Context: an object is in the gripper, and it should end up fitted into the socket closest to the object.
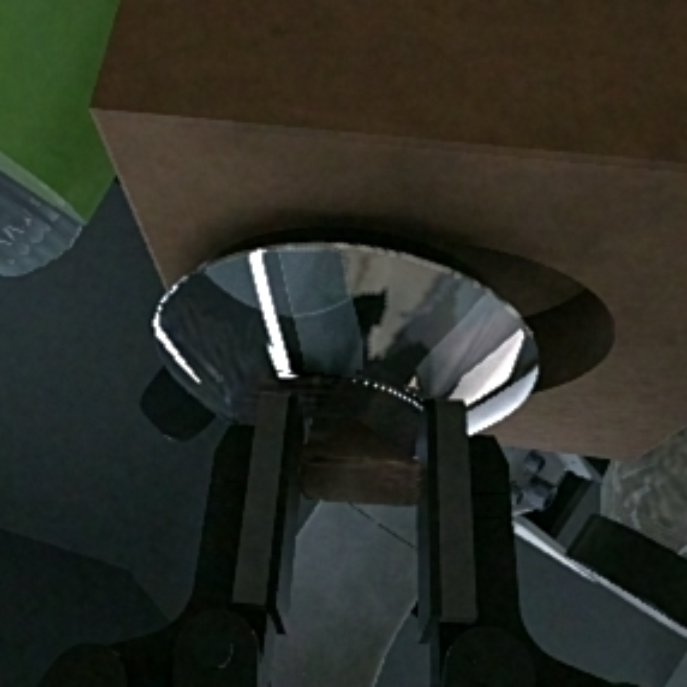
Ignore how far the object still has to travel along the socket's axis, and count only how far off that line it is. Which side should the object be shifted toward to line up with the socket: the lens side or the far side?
the far side
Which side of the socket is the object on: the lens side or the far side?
the lens side
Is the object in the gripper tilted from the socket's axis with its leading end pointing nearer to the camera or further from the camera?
Further
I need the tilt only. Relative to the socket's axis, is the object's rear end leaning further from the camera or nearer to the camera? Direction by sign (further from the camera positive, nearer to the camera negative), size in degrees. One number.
-8
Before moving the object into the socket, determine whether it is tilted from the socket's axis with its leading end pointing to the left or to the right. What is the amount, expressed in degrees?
1 degree left
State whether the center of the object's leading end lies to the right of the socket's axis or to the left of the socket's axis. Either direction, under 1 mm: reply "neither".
Left
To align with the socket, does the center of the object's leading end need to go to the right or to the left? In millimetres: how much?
16 mm right
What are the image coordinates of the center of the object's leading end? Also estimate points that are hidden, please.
(344, 338)
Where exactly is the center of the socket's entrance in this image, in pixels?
(419, 337)
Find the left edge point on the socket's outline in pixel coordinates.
(242, 319)
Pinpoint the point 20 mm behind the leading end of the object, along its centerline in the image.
(334, 421)
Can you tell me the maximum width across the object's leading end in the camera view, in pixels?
338
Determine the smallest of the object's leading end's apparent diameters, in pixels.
185
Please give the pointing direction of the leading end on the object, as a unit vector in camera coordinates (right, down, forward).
[0.13, -0.87, 0.47]
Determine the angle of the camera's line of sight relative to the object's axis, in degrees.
57
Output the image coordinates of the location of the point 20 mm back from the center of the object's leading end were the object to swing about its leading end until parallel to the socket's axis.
(332, 426)
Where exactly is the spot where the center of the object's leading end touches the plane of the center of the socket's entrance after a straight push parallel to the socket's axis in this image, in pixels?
(347, 312)
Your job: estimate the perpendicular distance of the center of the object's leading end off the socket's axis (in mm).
19
